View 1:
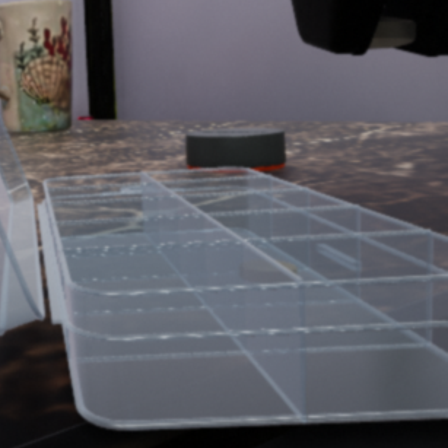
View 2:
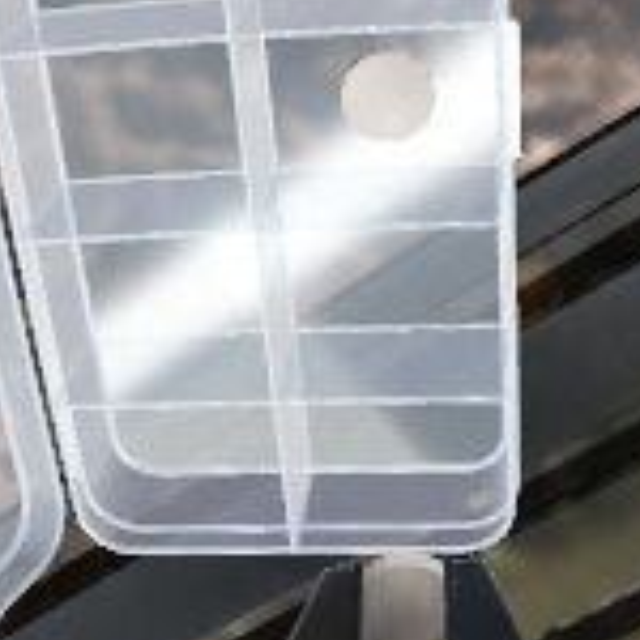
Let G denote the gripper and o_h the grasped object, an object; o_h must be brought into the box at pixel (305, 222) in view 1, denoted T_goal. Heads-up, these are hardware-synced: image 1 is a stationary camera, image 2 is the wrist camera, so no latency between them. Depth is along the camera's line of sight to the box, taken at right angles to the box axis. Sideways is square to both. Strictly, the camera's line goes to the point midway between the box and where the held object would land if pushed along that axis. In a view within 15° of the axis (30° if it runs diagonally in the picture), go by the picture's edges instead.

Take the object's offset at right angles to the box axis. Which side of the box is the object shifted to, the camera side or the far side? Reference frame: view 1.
The camera side, 15.3 mm.
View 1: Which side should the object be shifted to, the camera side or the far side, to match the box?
The far side, 15.3 mm.
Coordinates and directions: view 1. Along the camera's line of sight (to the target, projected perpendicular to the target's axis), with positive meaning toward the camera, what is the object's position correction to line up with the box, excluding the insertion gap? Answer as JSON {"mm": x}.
{"mm": -15.3}
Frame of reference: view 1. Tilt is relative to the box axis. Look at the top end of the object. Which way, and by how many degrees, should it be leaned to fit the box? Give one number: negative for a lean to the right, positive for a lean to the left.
+4°
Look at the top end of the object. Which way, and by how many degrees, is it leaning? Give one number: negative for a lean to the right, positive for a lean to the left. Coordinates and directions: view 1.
-4°
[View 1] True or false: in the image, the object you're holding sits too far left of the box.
False
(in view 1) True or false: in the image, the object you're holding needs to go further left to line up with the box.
True
